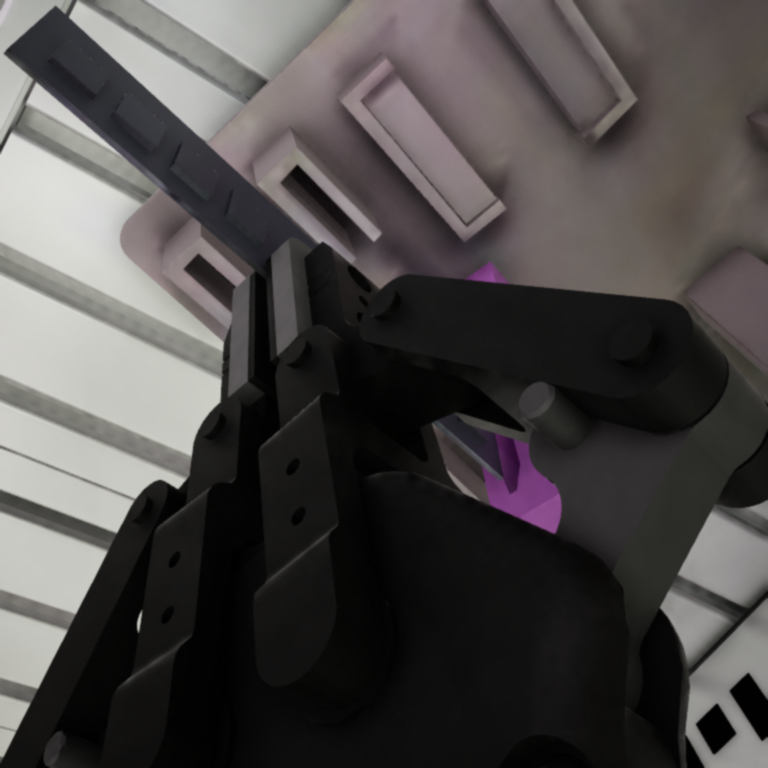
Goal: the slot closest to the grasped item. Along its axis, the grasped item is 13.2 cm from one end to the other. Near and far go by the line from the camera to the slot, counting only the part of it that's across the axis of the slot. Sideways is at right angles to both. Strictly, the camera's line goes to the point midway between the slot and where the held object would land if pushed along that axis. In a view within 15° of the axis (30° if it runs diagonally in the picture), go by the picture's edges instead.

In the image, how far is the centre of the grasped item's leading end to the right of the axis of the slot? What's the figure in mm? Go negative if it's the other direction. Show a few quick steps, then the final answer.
Leading end at (493, 439), slot at (504, 447)
Gap along the axis ≈ 2.8 mm
Pushed straight in, it lands at (500, 446)
Its miss has a component of 2.4 px to the left
Scale that way ≈ 4.09 px/mm
Offset = 2.4 / 4.09 = 0.6 mm
Answer: -0.6

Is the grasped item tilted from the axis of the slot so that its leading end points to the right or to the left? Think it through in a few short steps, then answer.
Leading end at (493, 439)
50 mm back along its center line: (351, 312)
If it were straight, that would be at (362, 306)
The difference has a component of 11.9 px to the left
At about 4.58 px/mm, that's 11.9 / 4.58 = 2.6 mm
Its back end leans asin(2.6 / 50) = 3° that way, so its leading end points to the right
Answer: Right

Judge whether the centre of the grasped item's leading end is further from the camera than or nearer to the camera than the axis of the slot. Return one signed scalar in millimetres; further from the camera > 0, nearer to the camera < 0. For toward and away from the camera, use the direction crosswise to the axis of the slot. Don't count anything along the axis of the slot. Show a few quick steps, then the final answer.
Leading end at (493, 439), slot at (504, 447)
Gap along the axis ≈ 2.8 mm
Pushed straight in, it lands at (500, 446)
Its miss has a component of 3.8 px further from the camera
Scale that way ≈ 2.48 px/mm
Offset = 3.8 / 2.48 = 1.5 mm
Answer: +1.5

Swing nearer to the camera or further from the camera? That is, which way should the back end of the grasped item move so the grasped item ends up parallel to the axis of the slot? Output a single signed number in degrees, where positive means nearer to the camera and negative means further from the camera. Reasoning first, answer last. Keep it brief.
If it were straight, the grasped item would be seen about 54° from end-on
It's seen about 56° from end-on
Its back end leans 56 - 54 = 2° further from the camera, so its leading end points nearer to the camera
Answer: +2
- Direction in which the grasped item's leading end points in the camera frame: [0.68, 0.59, 0.44]
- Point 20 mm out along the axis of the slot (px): (456, 397)
